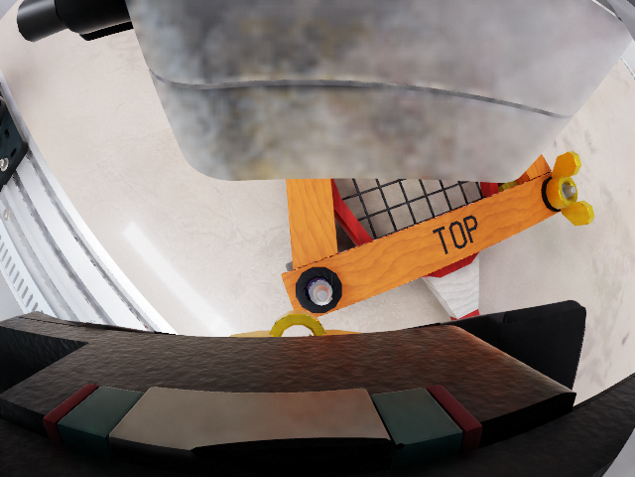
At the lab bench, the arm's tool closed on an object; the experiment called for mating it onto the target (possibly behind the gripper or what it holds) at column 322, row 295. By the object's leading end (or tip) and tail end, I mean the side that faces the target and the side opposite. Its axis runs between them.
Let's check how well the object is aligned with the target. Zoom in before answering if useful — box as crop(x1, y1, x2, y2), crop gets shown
crop(220, 270, 350, 400)
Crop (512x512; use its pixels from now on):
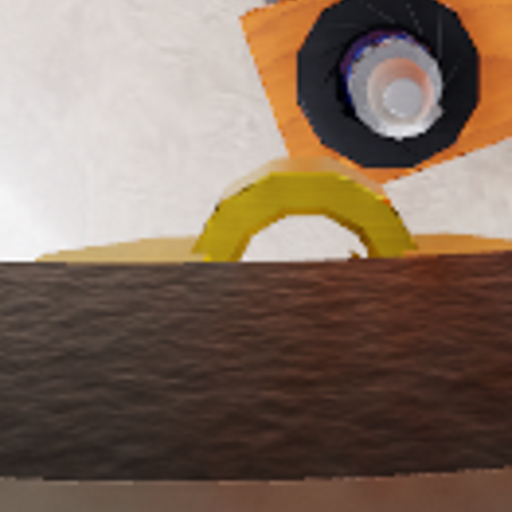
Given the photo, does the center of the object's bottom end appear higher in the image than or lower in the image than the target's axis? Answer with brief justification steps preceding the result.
Leading end at (305, 259), target at (403, 98)
Gap along the axis ≈ 21.1 mm
Pushed straight on, it lands at (305, 217)
Its miss has a component of 118.8 px down in the image
Scale that way ≈ 8.05 px/mm
Offset = 118.8 / 8.05 = 14.8 mm
Answer: Lower
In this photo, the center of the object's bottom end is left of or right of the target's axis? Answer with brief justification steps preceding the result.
Leading end at (305, 259), target at (403, 98)
Gap along the axis ≈ 21.1 mm
Pushed straight on, it lands at (305, 217)
Its miss has a component of 98.1 px left
Scale that way ≈ 8.23 px/mm
Offset = 98.1 / 8.23 = 11.9 mm
Answer: Left
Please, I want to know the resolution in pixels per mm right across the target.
8.2
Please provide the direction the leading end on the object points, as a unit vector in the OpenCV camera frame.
[-0.07, 0.13, 0.99]
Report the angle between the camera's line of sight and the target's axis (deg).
8°
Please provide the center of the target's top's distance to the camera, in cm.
15.0 cm
